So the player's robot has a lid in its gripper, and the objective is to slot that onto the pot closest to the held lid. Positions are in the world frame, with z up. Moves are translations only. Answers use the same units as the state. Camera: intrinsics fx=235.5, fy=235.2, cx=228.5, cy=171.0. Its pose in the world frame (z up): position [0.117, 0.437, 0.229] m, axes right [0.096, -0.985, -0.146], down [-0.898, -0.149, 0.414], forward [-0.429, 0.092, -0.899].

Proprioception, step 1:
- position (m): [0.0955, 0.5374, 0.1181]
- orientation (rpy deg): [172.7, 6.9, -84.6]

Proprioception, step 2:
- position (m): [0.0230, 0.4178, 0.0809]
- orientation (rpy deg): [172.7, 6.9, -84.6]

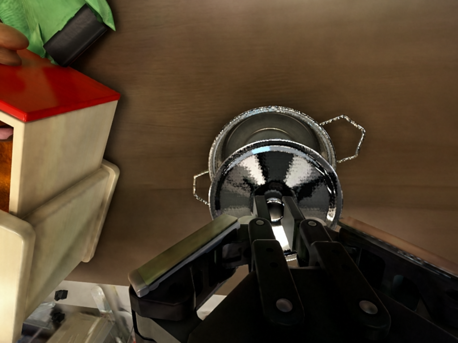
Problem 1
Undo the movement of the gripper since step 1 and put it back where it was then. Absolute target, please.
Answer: [0.0955, 0.5374, 0.1181]
